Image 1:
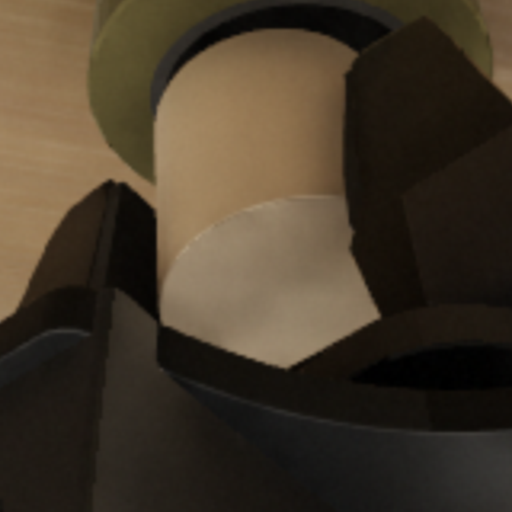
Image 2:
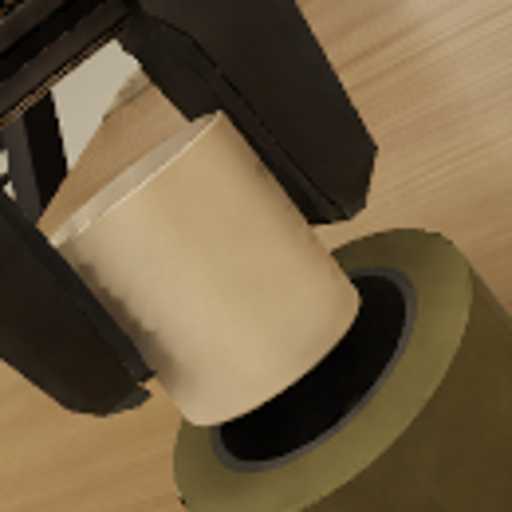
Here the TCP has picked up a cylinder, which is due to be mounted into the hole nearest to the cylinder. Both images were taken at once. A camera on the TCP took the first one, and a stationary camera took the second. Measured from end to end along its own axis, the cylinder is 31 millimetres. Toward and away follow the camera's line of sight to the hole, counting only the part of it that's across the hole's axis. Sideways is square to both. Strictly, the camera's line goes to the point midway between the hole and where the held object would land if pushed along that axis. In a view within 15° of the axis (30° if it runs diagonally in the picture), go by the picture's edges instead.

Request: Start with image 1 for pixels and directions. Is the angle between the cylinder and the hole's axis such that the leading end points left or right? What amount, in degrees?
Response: 3° left

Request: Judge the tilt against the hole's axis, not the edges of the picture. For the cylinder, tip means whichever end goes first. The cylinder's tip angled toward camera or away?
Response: away

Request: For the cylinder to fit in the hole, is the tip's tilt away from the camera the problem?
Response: Yes

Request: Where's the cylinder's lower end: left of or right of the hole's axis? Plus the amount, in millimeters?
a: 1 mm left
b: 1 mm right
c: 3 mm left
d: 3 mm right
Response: c

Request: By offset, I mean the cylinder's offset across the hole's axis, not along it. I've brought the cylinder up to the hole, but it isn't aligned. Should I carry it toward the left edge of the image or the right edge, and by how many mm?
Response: The right edge, 3 mm

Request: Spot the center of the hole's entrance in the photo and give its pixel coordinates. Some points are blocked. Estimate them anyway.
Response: [292, 97]

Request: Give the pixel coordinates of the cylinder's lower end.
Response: [271, 123]

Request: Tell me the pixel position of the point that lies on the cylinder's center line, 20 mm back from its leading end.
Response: [287, 232]

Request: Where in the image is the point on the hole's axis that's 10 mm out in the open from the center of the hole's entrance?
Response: [297, 158]

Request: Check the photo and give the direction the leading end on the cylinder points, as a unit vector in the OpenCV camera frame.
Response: [-0.12, -0.57, 0.82]

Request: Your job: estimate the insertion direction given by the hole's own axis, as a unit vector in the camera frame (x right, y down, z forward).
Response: [-0.07, -0.72, 0.69]

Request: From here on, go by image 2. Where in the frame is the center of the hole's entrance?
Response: [308, 365]

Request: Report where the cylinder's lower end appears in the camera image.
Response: [272, 356]

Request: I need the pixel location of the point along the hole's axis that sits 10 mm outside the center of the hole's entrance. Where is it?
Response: [261, 318]

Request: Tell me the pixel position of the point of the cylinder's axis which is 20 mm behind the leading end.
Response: [182, 242]

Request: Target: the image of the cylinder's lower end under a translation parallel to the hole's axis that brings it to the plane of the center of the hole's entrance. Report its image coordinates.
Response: [292, 375]

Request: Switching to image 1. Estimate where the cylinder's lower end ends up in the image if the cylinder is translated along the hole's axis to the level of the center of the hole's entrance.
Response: [269, 99]

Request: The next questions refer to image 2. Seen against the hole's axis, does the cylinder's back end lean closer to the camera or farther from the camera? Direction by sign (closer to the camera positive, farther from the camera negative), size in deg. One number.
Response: -9

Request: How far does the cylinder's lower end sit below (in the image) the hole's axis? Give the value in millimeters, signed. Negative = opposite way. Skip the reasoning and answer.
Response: +3

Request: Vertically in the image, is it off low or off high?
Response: Low
